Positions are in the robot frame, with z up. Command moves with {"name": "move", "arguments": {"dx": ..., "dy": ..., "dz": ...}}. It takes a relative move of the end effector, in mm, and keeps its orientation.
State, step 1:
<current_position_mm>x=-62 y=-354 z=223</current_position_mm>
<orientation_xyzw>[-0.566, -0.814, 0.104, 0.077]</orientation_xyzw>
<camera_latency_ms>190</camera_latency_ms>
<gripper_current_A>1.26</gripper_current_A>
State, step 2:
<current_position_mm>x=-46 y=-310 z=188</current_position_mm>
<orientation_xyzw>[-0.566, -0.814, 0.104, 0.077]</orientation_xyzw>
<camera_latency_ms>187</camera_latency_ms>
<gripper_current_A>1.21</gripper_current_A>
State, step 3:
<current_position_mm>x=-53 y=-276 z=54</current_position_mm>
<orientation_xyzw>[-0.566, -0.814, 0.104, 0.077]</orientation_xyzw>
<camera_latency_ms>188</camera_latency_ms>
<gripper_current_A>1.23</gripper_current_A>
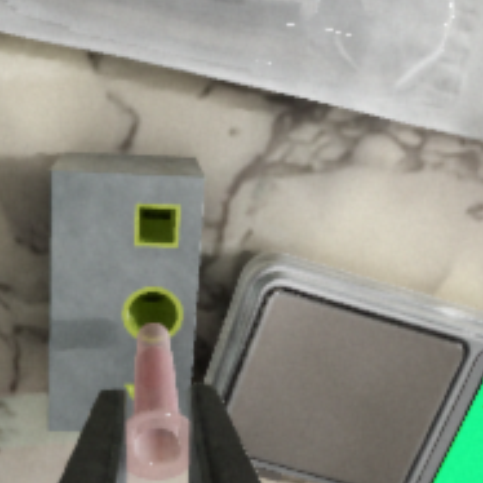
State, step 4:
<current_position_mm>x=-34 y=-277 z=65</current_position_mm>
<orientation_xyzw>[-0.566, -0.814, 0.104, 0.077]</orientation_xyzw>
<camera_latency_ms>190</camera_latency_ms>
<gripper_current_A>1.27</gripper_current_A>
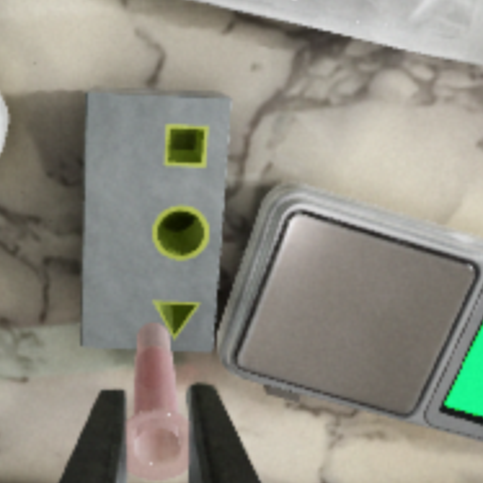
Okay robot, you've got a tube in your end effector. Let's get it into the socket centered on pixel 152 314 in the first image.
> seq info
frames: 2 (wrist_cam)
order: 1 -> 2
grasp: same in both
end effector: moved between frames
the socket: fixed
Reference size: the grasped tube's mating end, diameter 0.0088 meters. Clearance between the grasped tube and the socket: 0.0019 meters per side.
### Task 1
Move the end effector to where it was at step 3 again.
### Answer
{"name": "move", "arguments": {"dx": -19, "dy": 1, "dz": -11}}

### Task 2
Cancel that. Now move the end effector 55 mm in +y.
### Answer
{"name": "move", "arguments": {"dx": 0, "dy": 55, "dz": 0}}
